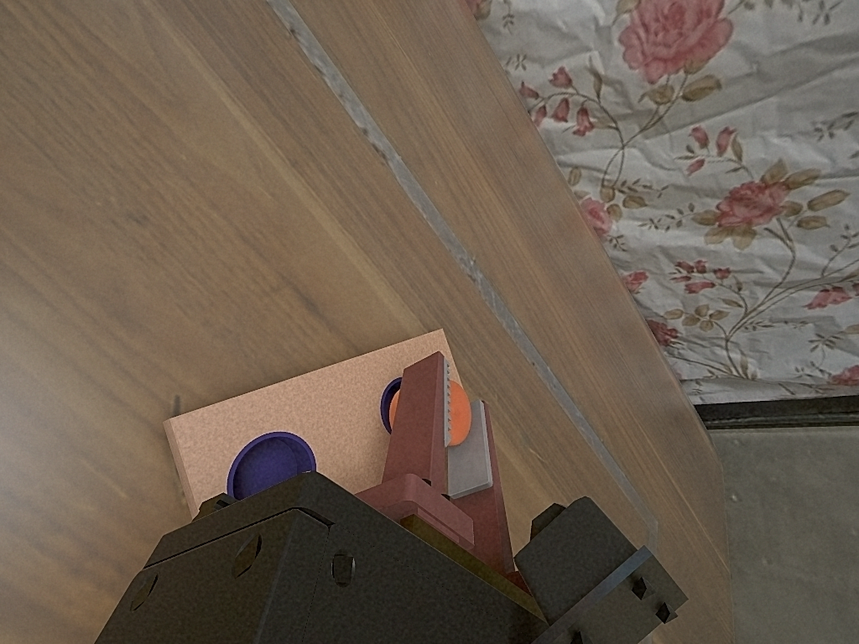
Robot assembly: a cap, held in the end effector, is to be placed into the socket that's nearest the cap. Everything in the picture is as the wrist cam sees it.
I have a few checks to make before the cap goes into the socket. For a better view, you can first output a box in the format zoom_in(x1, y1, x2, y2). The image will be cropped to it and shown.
zoom_in(350, 320, 510, 480)
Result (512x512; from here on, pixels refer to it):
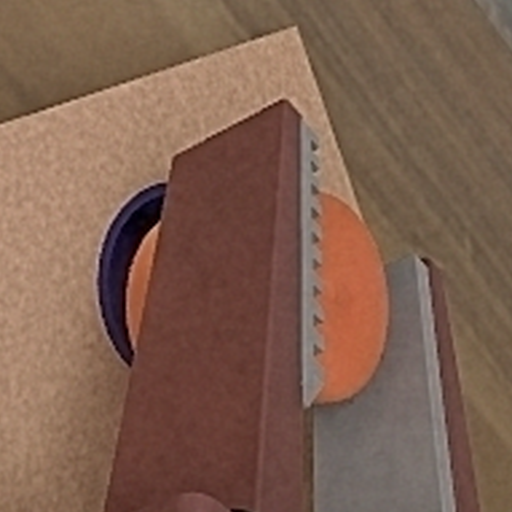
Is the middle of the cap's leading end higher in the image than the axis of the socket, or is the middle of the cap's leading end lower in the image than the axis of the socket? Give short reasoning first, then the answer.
Leading end at (195, 308), socket at (183, 283)
Gap along the axis ≈ 11.0 mm
Pushed straight in, it lands at (149, 313)
Its miss has a component of 25.9 px down in the image
Scale that way ≈ 6.81 px/mm
Offset = 25.9 / 6.81 = 3.8 mm
Answer: lower
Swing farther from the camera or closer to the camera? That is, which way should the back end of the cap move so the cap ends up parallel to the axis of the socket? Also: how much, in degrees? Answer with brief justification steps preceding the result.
If it were straight, the cap would be seen about 38° from end-on
It's seen about 47° from end-on
Its back end leans 47 - 38 = 9° farther from the camera, so its leading end points closer to the camera
Answer: closer, 9°
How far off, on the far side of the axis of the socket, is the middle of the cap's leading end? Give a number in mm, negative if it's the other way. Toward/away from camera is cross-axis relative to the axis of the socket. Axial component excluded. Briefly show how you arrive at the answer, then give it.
Leading end at (195, 308), socket at (183, 283)
Gap along the axis ≈ 11.0 mm
Pushed straight in, it lands at (149, 313)
Its miss has a component of 36.1 px closer to the camera
Scale that way ≈ 5.28 px/mm
Offset = 36.1 / 5.28 = 6.8 mm
Answer: -6.8
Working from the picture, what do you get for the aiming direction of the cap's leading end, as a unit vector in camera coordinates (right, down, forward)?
[-0.76, 0.25, 0.60]
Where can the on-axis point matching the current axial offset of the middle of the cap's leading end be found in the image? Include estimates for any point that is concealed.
(228, 277)
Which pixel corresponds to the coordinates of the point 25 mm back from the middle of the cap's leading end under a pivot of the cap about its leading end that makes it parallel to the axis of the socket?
(316, 295)
